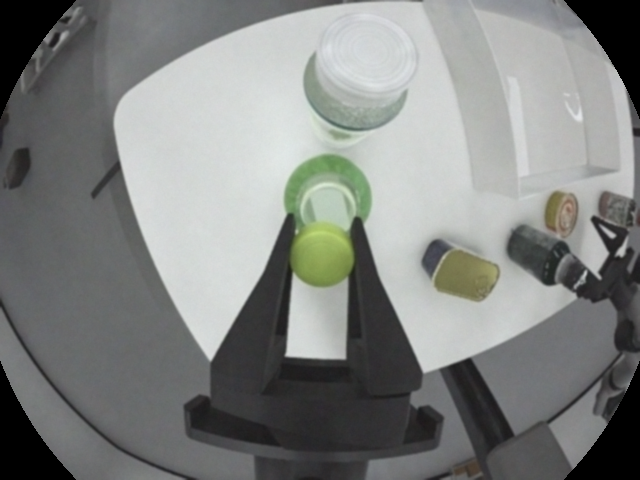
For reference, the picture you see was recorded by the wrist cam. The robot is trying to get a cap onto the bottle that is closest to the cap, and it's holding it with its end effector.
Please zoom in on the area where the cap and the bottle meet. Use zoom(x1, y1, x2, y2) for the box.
zoom(220, 170, 390, 340)
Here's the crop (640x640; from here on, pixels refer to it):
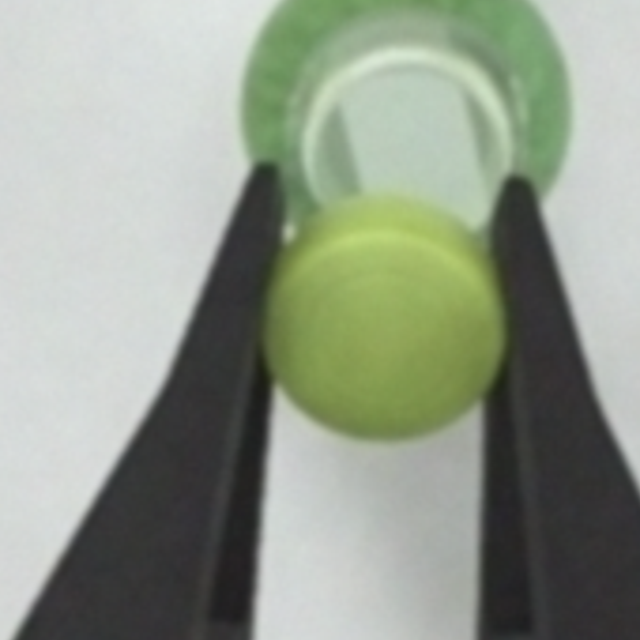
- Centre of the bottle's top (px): (407, 168)
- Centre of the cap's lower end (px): (384, 303)
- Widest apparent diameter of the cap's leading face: 230 px
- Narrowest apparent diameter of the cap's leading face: 212 px
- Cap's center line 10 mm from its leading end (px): (383, 335)
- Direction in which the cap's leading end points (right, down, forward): [0.03, -0.34, 0.94]
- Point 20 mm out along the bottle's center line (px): (411, 208)
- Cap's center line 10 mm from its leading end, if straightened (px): (384, 334)
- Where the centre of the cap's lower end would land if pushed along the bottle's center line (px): (385, 283)
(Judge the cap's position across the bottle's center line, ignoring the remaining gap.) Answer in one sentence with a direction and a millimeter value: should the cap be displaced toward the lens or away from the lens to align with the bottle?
It should be displaced 16 mm toward the lens.
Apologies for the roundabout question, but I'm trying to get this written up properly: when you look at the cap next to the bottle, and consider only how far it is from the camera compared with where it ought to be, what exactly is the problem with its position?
It's too far from the camera
